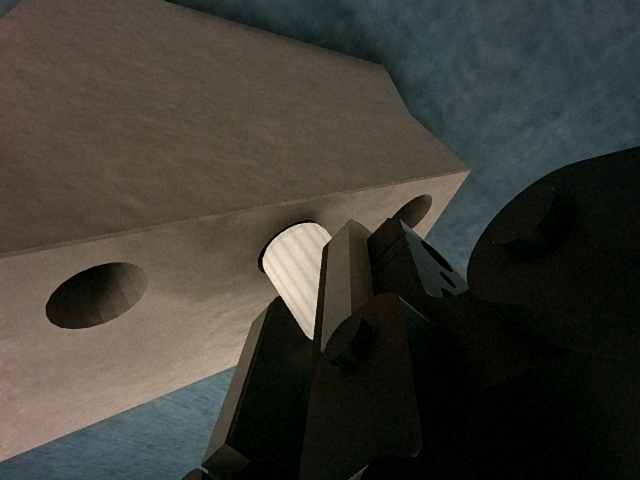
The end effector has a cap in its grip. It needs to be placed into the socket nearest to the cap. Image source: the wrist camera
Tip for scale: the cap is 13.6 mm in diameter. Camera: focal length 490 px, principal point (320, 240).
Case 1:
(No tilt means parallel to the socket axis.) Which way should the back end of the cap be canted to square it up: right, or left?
It should be canted right.
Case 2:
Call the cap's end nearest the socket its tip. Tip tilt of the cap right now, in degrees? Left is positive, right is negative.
-2°
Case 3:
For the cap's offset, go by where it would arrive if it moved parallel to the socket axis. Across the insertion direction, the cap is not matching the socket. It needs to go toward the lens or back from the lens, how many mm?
Back from the lens, 2 mm.
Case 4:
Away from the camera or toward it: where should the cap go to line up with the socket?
Away from it
